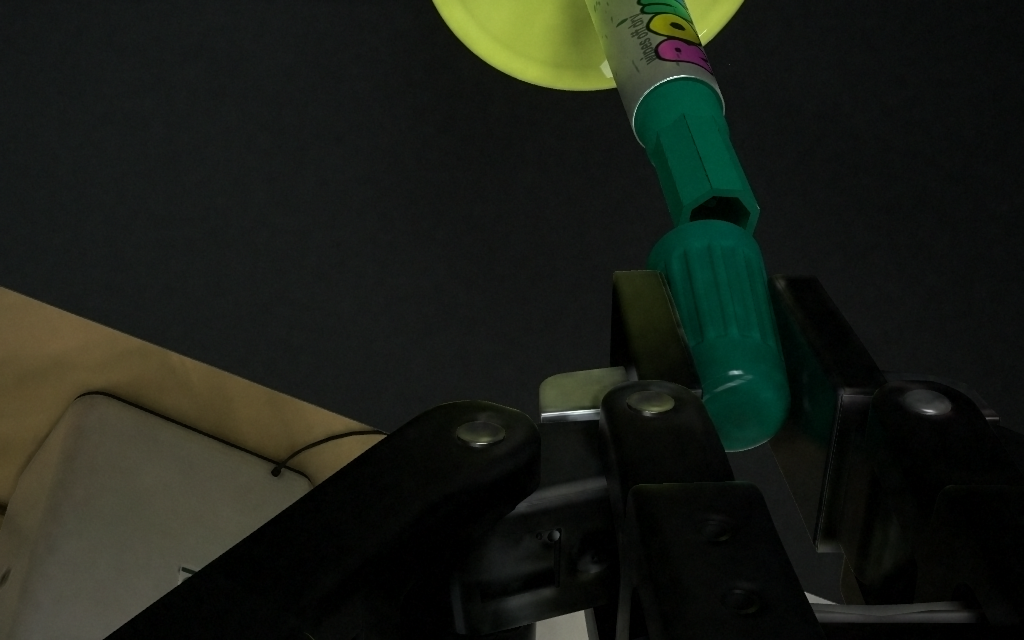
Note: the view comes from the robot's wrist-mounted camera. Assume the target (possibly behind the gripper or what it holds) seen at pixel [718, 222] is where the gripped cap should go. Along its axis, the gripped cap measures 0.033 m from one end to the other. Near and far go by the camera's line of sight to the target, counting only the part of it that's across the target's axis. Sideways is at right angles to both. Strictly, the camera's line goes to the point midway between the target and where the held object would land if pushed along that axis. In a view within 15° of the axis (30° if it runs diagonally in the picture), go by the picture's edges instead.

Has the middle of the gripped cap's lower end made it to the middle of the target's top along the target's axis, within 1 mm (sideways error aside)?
no

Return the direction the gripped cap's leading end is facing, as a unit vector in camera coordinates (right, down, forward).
[0.00, -0.62, 0.78]

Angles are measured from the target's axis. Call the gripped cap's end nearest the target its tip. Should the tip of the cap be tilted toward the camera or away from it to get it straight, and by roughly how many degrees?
Toward the camera, 4°

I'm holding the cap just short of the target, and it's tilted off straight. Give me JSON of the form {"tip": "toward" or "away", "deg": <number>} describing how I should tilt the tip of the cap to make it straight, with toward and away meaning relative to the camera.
{"tip": "toward", "deg": 4}

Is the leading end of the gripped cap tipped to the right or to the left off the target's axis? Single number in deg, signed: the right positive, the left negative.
+4

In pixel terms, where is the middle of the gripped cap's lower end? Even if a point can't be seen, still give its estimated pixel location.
(702, 267)

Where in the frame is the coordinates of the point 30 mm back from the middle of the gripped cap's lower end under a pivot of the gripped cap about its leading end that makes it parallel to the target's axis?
(751, 409)

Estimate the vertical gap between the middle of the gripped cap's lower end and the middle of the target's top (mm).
9.5 mm

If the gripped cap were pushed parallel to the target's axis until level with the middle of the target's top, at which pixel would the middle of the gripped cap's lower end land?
(689, 229)

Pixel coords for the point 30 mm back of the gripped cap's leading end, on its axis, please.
(731, 404)

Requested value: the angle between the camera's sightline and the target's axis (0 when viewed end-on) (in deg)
39°

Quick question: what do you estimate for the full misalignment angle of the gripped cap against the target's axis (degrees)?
6°
